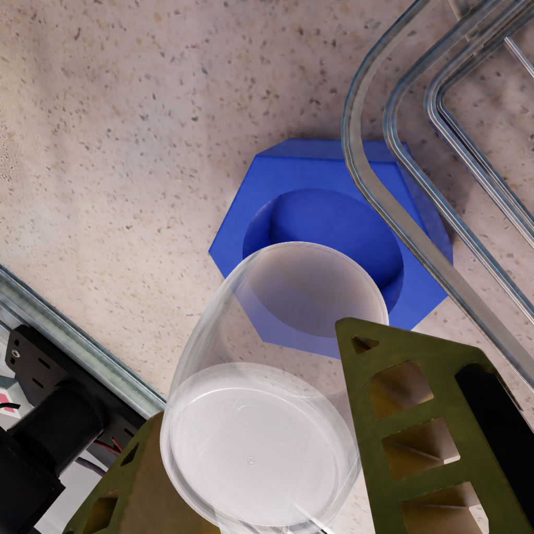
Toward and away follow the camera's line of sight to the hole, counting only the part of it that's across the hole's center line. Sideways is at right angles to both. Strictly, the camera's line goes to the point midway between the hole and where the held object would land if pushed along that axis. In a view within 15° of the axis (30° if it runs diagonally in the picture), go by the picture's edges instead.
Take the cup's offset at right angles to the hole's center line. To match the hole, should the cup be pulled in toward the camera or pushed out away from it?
Pulled in
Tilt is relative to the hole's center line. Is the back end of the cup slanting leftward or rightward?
It slants rightward.
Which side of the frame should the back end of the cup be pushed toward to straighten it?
Left
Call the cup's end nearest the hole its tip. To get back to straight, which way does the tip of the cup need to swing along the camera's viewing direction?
Toward the camera
